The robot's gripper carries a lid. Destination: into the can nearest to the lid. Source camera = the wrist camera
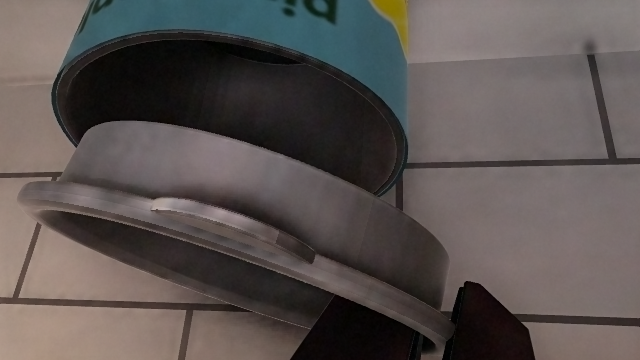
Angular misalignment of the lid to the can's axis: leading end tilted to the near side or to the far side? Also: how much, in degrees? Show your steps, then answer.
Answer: If it were straight, the lid would be seen about 68° from end-on
It's seen about 76° from end-on
Its back end leans 76 - 68 = 8° to the far side, so its leading end points to the near side
So: Near side, 8°

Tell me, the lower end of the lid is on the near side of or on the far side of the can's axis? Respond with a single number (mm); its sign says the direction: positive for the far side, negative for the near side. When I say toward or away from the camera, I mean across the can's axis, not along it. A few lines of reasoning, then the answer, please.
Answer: Leading end at (265, 217), can at (235, 153)
Gap along the axis ≈ 15.5 mm
Pushed straight in, it lands at (277, 136)
Its miss has a component of 23.6 px to the near side
Scale that way ≈ 2.77 px/mm
Offset = 23.6 / 2.77 = 8.5 mm
So: -8.5

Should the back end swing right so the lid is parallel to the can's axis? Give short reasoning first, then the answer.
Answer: Leading end at (265, 217)
10 mm back along its center line: (244, 277)
If it were straight, that would be at (256, 278)
The difference has a component of 12.5 px left
At about 6.55 px/mm, that's 12.5 / 6.55 = 1.9 mm
Its back end leans asin(1.9 / 10) = 11° that way, so its leading end points right
So: Yes

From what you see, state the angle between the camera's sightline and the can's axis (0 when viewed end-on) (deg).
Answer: 61°

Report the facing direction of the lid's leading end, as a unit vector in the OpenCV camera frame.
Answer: [0.30, -0.89, 0.34]
